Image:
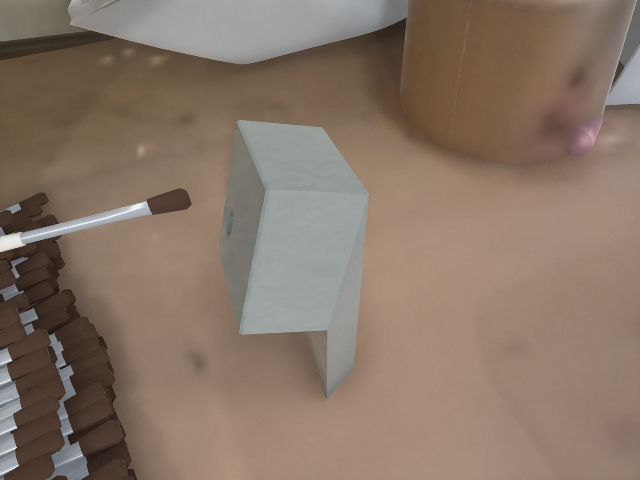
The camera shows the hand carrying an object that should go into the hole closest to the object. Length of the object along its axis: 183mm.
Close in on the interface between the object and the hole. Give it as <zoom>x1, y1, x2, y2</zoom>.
<zoom>80, 80, 270, 270</zoom>
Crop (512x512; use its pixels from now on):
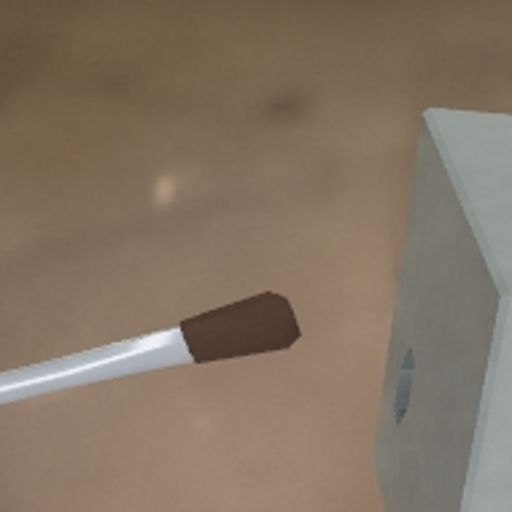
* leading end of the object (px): [294, 316]
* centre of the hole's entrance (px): [404, 387]
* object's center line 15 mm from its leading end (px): [133, 356]
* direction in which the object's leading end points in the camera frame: [0.96, -0.25, 0.10]
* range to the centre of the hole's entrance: 13.9 cm
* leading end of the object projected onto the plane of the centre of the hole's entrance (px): [391, 320]
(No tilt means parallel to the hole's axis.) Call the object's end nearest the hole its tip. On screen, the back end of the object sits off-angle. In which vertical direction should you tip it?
Up
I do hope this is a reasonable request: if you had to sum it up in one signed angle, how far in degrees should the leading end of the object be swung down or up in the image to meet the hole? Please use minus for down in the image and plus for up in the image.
-16°
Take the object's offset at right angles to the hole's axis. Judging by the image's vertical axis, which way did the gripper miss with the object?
Up
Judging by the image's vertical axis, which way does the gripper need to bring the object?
Down
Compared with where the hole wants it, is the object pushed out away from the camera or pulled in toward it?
Pushed out
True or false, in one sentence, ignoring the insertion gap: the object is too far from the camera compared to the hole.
True, it is too far from the camera.
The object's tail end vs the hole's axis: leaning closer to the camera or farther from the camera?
farther
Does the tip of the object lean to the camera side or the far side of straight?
It leans to the camera side, by 14°.
